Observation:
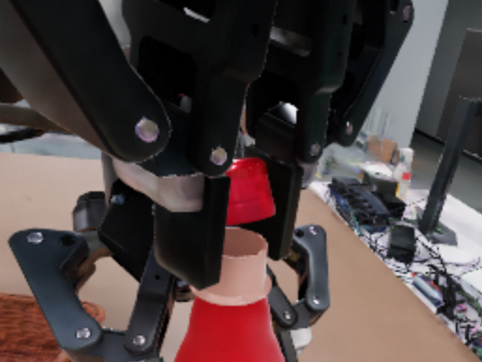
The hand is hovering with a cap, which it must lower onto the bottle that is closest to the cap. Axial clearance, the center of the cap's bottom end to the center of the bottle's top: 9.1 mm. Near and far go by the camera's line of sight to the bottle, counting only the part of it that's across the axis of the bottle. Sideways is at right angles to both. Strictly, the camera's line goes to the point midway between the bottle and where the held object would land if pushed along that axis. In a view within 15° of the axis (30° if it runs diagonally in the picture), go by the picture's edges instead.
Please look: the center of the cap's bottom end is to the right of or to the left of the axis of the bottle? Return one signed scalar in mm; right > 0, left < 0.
0
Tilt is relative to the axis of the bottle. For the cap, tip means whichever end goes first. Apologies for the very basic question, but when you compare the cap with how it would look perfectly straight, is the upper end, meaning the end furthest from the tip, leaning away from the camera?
Yes
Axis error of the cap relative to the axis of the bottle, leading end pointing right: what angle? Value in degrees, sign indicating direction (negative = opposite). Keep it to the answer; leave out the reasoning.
14
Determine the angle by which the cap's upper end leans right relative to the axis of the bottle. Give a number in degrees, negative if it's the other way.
-14
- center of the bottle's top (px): [233, 241]
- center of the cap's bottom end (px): [234, 217]
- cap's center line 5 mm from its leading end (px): [230, 203]
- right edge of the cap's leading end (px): [275, 212]
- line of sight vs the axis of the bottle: 63°
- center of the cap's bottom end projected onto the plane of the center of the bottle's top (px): [233, 241]
